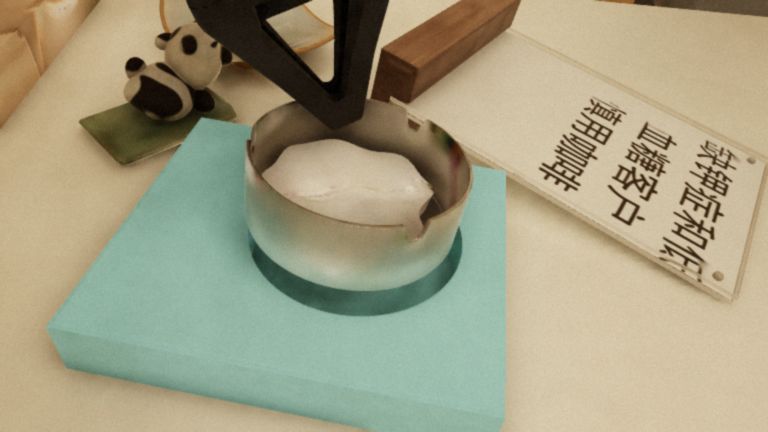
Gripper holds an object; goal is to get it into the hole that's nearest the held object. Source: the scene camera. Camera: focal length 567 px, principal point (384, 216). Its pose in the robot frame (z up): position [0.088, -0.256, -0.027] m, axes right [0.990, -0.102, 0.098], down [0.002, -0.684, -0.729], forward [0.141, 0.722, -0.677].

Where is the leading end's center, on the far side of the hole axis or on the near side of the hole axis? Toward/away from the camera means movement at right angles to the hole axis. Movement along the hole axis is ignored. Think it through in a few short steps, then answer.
Leading end at (351, 215), hole at (357, 230)
Gap along the axis ≈ 5.0 mm
Pushed straight in, it lands at (350, 224)
Its miss has a component of 4.5 px to the far side
Scale that way ≈ 1.76 px/mm
Offset = 4.5 / 1.76 = 2.6 mm
=> Far side
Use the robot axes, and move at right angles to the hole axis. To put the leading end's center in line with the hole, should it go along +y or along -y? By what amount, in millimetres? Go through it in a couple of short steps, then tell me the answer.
Move right ≈ 2.8 mm, along [0.99, -0.12, 0.00]
Move to the far side ≈ -2.6 mm, along [0.12, 0.99, 0.00]
y: 2.8 × -0.12 + -2.6 × 0.99 = -2.9 mm
=> 2.9 mm -y
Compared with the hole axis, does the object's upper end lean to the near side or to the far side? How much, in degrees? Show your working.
If it were straight, the object would be seen about 47° from end-on
It's seen about 50° from end-on
Its upper end leans 50 - 47 = 3° to the far side, so its leading end points to the near side
=> 3° to the far side
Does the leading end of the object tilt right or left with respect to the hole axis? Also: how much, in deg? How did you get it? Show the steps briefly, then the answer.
Leading end at (351, 215)
30 mm back along its center line: (362, 152)
If it were straight, that would be at (356, 154)
The difference has a component of 6.5 px right
At about 2.8 px/mm, that's 6.5 / 2.8 = 2.3 mm
Its upper end leans asin(2.3 / 30) = 4° that way, so its leading end points left
=> 4° left
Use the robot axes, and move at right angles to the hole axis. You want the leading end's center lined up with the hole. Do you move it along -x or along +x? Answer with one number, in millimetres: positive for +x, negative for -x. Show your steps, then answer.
Move right ≈ 2.8 mm, along [0.99, -0.12, 0.00]
Move to the far side ≈ -2.6 mm, along [0.12, 0.99, 0.00]
x: 2.8 × 0.99 + -2.6 × 0.12 = 2.5 mm
=> +2.5
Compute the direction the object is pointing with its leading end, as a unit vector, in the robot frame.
[-0.08, -0.05, -1.00]
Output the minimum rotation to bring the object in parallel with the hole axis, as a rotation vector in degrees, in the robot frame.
[3, -5, 0]
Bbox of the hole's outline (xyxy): [248, 164, 462, 316]
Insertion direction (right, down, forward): [-0.10, 0.73, 0.68]
